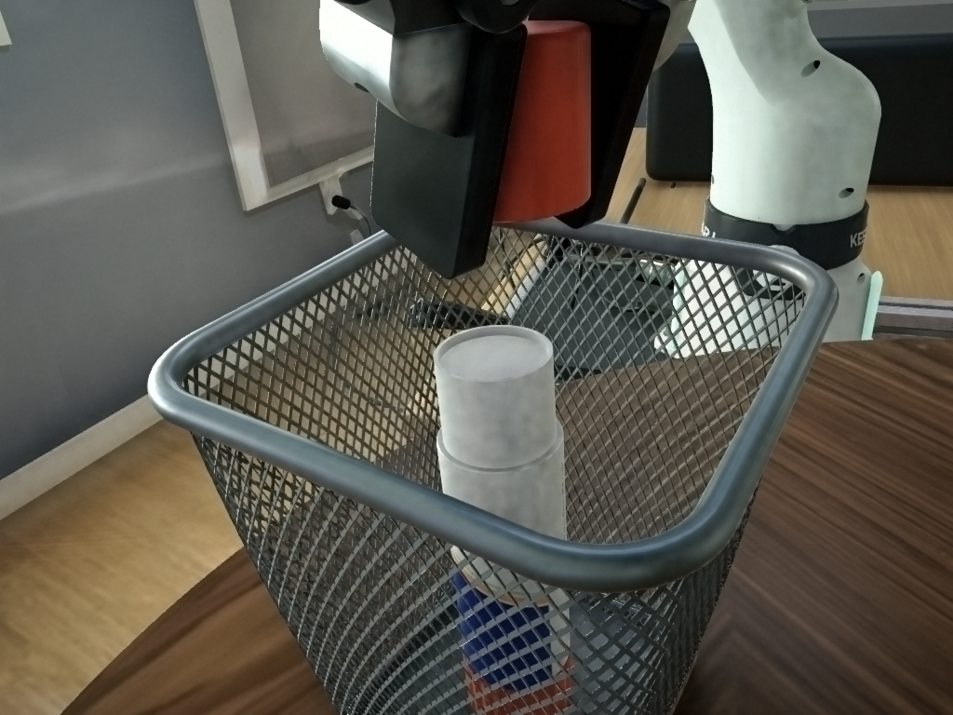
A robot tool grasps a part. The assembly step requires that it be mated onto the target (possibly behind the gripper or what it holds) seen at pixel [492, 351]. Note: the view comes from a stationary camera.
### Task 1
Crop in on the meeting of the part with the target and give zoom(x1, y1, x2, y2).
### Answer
zoom(380, 70, 750, 440)
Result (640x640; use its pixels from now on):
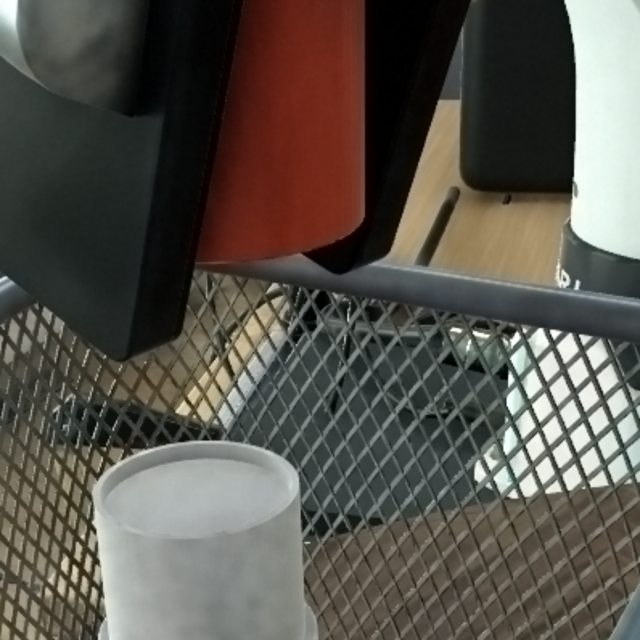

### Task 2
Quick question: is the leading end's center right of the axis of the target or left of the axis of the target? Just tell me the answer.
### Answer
Right

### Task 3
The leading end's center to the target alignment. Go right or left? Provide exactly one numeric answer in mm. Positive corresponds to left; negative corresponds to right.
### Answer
+4.9

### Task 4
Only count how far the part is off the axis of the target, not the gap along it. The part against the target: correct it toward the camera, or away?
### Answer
away

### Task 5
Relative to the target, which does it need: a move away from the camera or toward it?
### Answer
away
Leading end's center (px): [224, 221]
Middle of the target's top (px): [195, 485]
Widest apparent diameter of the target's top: 206 px
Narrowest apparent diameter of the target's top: 98 px
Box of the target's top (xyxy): [93, 439, 298, 538]
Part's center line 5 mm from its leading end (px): [222, 169]
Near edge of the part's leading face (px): [230, 264]
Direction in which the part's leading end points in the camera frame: [0.07, 0.88, 0.47]
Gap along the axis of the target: 30.7 mm
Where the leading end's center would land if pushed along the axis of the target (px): [241, 498]
